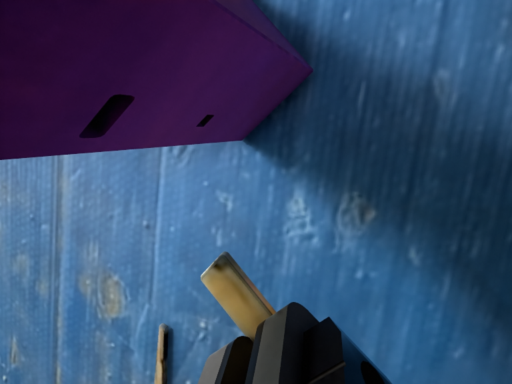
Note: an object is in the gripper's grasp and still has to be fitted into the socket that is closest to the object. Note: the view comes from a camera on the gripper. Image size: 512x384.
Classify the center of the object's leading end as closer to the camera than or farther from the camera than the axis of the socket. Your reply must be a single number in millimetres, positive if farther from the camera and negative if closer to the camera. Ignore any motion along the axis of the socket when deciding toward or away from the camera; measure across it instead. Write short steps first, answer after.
Leading end at (210,261), socket at (107,117)
Gap along the axis ≈ 32.5 mm
Pushed straight in, it lands at (102,126)
Its miss has a component of 5.1 px farther from the camera
Scale that way ≈ 2.47 px/mm
Offset = 5.1 / 2.47 = 2.1 mm
=> 2.1
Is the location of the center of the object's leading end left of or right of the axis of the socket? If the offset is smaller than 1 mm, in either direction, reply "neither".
left
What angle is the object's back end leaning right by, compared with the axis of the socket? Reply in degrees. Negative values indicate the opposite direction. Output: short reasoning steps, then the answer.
Leading end at (210,261)
10 mm back along its center line: (245,305)
If it were straight, that would be at (246,305)
The difference has a component of 0.2 px right
At about 5.7 px/mm, that's 0.2 / 5.7 = 0.0 mm
Its back end leans asin(0.0 / 10) = 0° that way
=> 0
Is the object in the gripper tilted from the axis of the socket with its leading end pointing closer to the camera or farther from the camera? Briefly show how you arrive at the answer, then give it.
If it were straight, the object would be seen about 88° from end-on
It's seen about 92° from end-on
Its back end leans 92 - 88 = 4° farther from the camera, so its leading end points closer to the camera
=> closer
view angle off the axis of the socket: 64°
